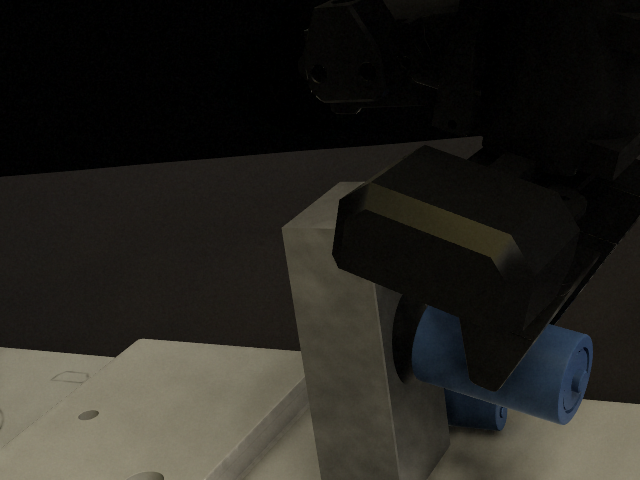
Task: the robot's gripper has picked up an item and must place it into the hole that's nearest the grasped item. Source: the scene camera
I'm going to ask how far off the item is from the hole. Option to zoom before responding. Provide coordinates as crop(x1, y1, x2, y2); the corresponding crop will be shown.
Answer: crop(290, 130, 640, 480)
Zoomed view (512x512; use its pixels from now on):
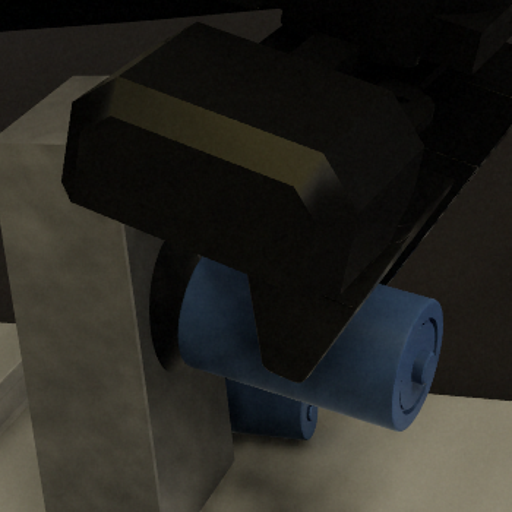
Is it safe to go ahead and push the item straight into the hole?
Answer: No. Tilt the item's tail end 12° toward the top of the picture, pivoting on its leading end. Then guide it straight in.
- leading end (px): [205, 303]
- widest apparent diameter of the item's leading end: 130 px
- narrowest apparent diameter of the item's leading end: 49 px
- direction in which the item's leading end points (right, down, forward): [-0.85, -0.23, 0.46]
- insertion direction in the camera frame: [-0.90, -0.02, 0.44]
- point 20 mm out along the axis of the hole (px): [250, 305]
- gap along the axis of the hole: 7.6 mm
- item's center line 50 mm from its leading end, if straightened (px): [396, 313]
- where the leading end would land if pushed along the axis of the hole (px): [177, 301]
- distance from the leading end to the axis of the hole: 0.5 mm
